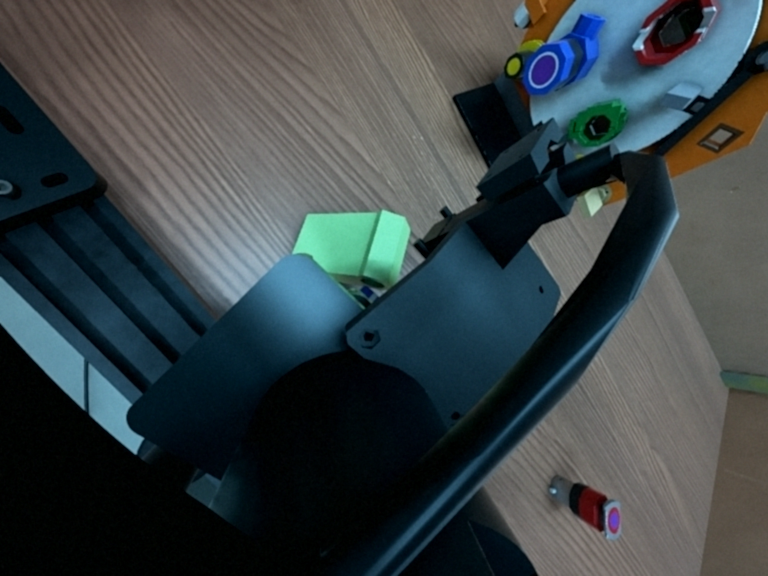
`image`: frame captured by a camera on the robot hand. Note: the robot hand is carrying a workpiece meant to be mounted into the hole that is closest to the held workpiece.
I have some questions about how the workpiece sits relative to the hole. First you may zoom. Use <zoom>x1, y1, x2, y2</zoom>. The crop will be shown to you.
<zoom>330, 230, 430, 330</zoom>
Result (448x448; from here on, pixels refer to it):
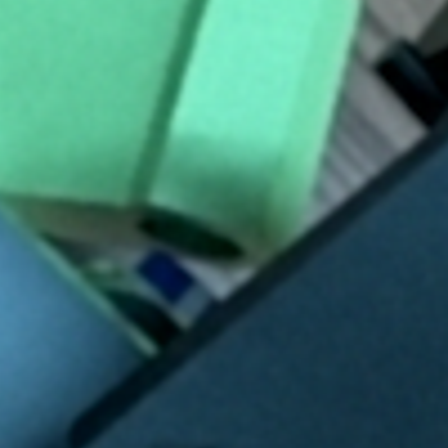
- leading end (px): [193, 282]
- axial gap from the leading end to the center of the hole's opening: 5.4 mm
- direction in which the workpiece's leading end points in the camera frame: [0.65, -0.74, 0.17]

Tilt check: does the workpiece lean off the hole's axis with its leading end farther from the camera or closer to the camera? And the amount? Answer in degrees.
5° closer
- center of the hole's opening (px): [191, 239]
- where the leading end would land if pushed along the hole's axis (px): [202, 251]

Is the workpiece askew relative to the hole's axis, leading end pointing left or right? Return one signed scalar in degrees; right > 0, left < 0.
26

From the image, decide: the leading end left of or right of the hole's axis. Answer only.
right

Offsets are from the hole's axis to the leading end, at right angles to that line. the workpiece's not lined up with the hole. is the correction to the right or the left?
to the left

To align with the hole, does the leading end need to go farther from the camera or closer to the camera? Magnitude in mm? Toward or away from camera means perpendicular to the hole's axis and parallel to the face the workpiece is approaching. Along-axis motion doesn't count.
Hard to tell from this view: somewhere between 9.0 mm closer and 4.0 mm farther. A closer look or another angle would help.
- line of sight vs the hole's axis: 76°
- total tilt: 26°
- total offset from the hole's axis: 6.1 mm
